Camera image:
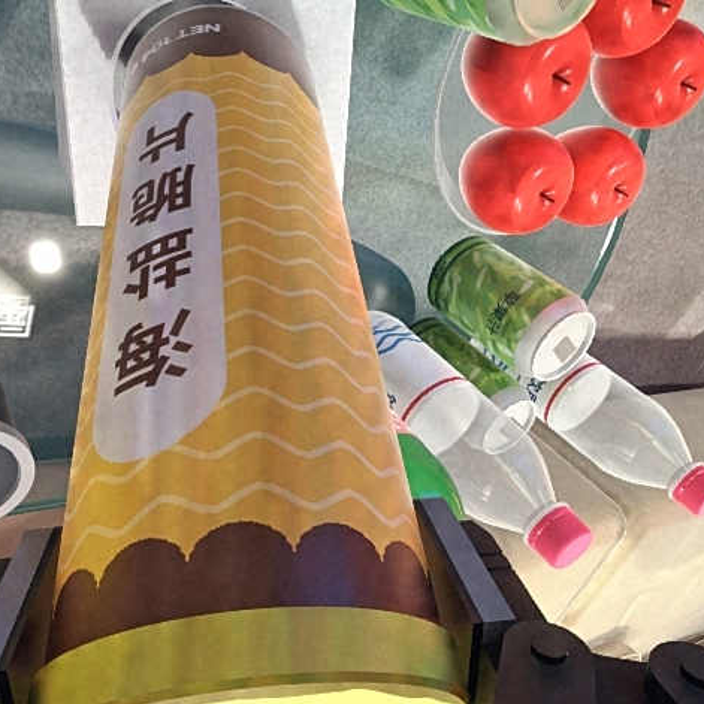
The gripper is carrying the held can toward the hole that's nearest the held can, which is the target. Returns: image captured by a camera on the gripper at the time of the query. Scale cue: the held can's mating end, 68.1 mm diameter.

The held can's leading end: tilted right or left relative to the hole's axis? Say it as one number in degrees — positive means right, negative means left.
0
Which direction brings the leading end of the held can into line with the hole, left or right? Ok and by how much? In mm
Left, 6.8 mm
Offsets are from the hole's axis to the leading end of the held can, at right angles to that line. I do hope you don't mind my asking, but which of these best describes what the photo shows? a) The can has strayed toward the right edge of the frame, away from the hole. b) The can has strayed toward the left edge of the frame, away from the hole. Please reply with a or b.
a
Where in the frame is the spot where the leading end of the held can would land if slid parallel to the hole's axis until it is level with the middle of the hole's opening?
(221, 101)
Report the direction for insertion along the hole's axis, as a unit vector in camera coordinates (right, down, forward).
[-0.11, -0.41, 0.90]
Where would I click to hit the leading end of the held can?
(221, 103)
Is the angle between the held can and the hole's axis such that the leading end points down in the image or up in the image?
Up
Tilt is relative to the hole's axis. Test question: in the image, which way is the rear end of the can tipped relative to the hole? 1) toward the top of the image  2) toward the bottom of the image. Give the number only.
2
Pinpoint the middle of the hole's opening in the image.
(203, 100)
